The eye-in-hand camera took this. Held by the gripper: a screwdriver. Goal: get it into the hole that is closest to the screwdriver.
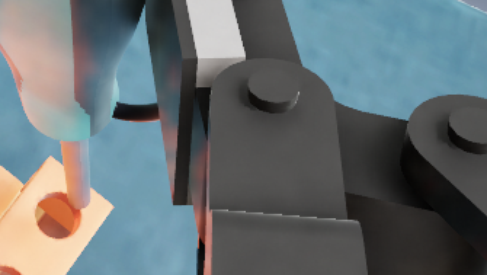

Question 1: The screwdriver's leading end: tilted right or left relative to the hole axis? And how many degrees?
right, 15°
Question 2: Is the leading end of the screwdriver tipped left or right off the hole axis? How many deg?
right, 15°
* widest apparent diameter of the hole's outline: 47 px
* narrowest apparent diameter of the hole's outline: 44 px
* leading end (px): [80, 205]
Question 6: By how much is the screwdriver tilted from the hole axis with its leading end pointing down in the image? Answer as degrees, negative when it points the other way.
1
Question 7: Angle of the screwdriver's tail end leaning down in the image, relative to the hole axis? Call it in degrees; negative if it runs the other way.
-1
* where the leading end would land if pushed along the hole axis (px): [70, 214]
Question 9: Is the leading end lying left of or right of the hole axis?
right
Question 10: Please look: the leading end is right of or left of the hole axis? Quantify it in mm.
right, 3.3 mm
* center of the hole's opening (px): [58, 215]
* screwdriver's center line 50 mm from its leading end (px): [75, 155]
